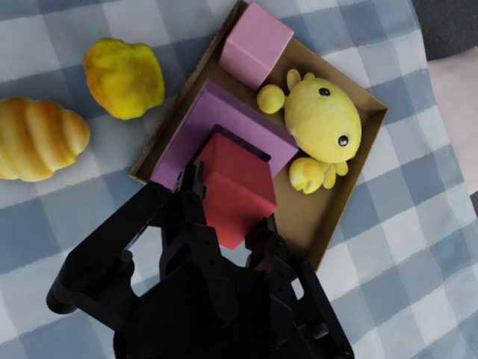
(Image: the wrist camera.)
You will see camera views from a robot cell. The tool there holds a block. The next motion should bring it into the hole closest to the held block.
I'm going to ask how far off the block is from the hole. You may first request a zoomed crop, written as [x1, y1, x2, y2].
[160, 90, 310, 240]
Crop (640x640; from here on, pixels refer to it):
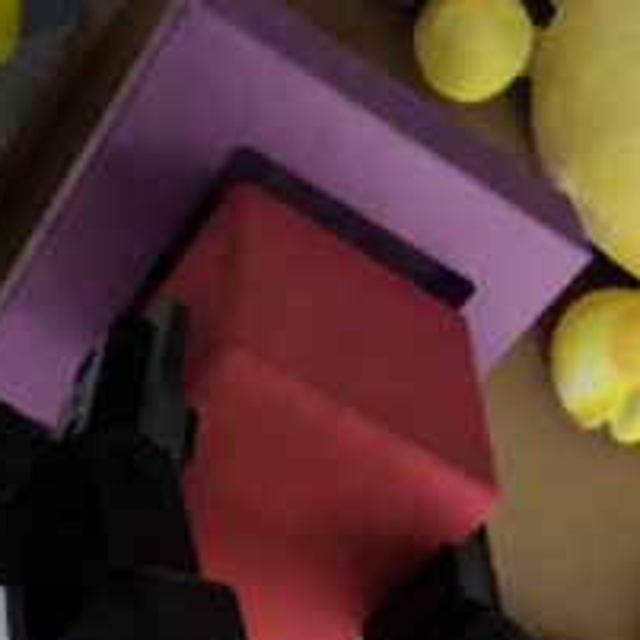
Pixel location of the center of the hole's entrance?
x=284, y=320
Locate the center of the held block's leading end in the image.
x=280, y=345
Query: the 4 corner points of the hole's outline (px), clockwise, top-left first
x=239, y=139, x=480, y=286, x=320, y=468, x=94, y=353
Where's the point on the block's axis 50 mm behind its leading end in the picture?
x=275, y=536
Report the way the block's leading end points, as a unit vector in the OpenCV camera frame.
[-0.02, -0.59, 0.80]
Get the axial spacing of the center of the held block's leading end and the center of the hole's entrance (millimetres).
3 mm
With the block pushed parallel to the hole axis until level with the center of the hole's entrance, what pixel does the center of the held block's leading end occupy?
x=281, y=337
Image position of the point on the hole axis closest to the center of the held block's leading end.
x=283, y=328
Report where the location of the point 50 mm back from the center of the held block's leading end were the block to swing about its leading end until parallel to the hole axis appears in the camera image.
x=271, y=535
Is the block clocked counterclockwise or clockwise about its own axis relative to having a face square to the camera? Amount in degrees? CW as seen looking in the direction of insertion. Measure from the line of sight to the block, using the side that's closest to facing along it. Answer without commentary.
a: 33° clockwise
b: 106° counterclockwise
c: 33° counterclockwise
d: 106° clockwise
a
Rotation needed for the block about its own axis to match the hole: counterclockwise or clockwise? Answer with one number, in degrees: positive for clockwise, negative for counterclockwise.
-1
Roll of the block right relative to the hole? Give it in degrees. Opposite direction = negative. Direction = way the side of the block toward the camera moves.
1
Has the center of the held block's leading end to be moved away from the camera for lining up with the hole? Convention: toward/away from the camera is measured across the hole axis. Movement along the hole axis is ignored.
no
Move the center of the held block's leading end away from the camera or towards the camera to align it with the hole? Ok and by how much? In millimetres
towards, 4 mm
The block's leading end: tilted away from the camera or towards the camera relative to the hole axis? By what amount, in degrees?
0°
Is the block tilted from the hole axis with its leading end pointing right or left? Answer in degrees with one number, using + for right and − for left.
-1
